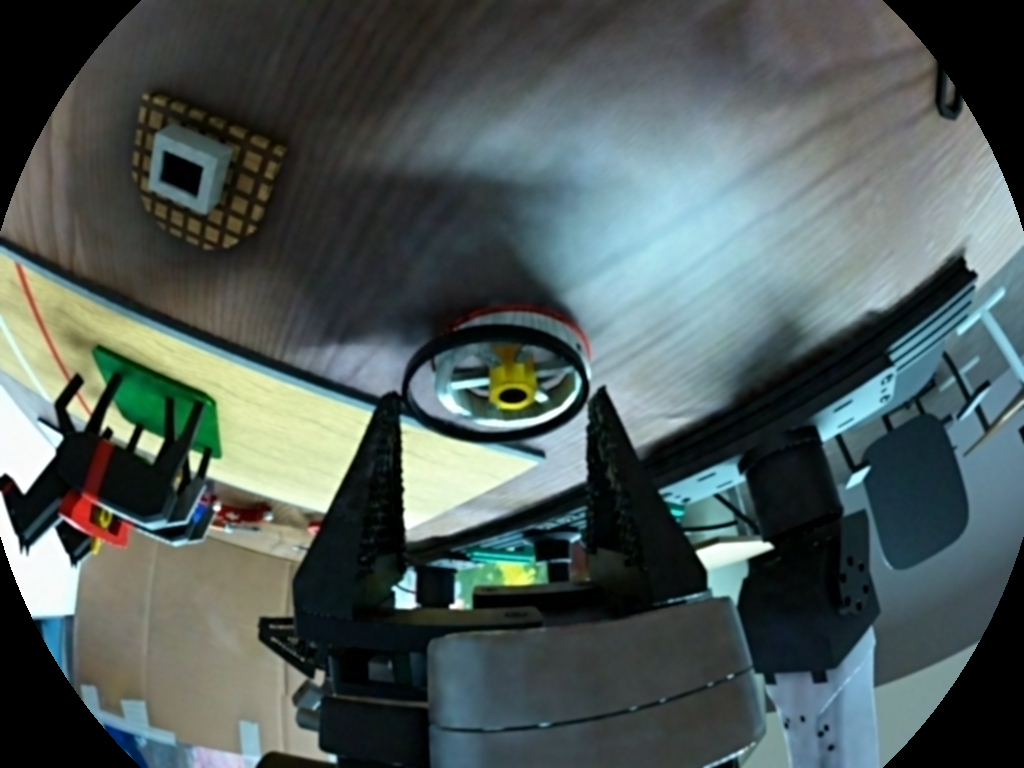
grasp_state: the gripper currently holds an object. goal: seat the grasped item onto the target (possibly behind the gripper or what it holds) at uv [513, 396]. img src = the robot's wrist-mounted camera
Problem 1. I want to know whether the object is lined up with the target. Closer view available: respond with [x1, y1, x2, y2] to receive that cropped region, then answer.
[350, 230, 630, 510]
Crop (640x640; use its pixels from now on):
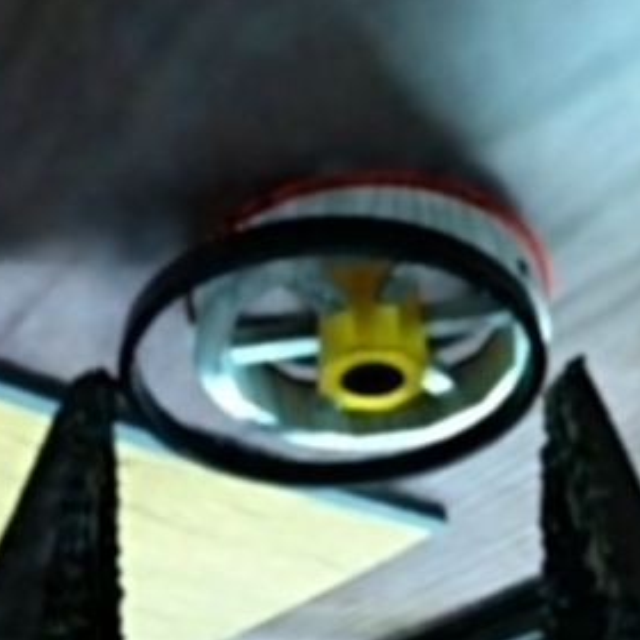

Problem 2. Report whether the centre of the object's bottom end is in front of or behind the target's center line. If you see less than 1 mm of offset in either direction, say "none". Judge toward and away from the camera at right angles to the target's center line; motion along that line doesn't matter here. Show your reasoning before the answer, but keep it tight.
Leading end at (332, 364), target at (373, 380)
Gap along the axis ≈ 1.6 mm
Pushed straight on, it lands at (332, 356)
Its miss has a component of 25.2 px toward the viewer
Scale that way ≈ 3.27 px/mm
Offset = 25.2 / 3.27 = 7.7 mm
Final answer: in front

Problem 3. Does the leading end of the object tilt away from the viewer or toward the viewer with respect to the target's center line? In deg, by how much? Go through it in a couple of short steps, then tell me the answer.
If it were straight, the object would be seen about 55° from end-on
It's seen about 55° from end-on
Its rear end leans 55 - 55 = 0°
Final answer: 0 degrees

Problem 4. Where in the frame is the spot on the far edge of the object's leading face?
(340, 465)

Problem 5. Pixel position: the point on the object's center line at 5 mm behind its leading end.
(333, 388)

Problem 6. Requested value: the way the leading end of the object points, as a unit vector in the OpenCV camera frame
[-0.05, -0.81, 0.59]

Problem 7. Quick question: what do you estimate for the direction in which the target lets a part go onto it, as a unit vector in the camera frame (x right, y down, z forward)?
[-0.04, -0.81, 0.59]

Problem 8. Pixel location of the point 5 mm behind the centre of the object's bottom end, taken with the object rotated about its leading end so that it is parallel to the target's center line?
(333, 388)
